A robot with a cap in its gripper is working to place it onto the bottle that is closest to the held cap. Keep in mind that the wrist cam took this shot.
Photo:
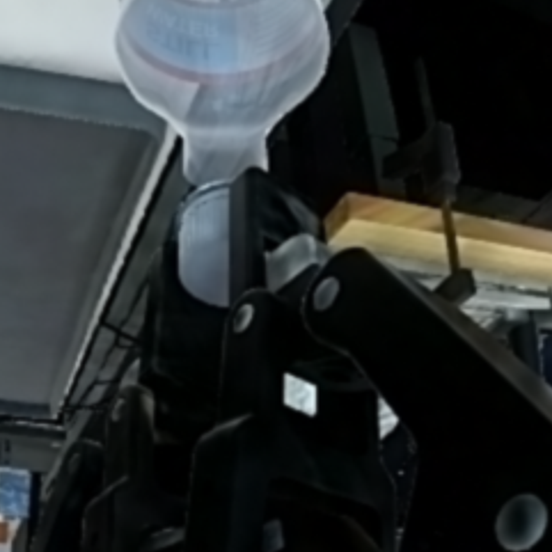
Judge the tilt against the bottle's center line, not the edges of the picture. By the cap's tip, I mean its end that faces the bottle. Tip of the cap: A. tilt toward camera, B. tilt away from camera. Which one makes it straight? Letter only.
A

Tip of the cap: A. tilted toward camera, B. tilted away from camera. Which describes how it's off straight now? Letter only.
B

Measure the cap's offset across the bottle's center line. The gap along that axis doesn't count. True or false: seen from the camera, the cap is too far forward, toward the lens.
True

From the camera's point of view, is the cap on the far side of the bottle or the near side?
The near side

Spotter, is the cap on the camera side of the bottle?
Yes

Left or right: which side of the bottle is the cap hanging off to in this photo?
right

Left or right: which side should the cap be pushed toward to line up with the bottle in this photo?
left
